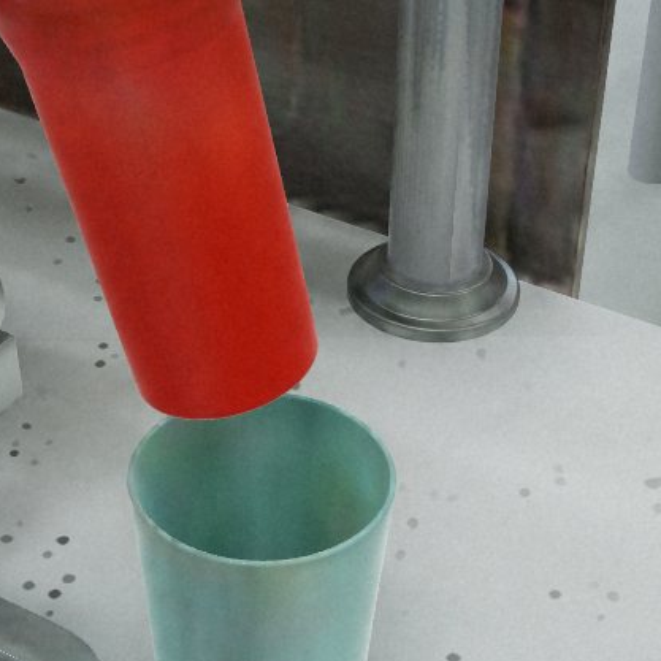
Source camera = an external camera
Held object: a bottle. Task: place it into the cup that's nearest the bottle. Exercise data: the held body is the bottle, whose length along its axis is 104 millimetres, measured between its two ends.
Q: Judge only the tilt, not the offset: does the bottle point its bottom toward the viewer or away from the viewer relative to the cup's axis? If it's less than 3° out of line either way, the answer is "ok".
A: Toward
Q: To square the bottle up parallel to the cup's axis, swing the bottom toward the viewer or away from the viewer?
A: Away
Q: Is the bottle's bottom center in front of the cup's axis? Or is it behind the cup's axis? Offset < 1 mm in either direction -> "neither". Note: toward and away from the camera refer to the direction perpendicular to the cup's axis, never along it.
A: In front
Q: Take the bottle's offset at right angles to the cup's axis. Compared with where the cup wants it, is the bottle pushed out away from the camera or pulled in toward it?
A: Pulled in
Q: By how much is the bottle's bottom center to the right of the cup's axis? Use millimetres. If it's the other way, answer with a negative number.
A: -5.6
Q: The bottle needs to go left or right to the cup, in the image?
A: Right
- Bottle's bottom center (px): [229, 368]
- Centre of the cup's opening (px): [262, 473]
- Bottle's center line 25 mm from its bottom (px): [191, 241]
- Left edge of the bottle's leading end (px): [139, 386]
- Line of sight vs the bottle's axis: 58.0°
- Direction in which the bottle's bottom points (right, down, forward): [0.24, 0.81, 0.54]
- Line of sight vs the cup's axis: 49.9°
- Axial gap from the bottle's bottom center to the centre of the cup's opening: 29.0 mm
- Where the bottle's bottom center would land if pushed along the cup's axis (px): [230, 500]
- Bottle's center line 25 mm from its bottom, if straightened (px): [228, 242]
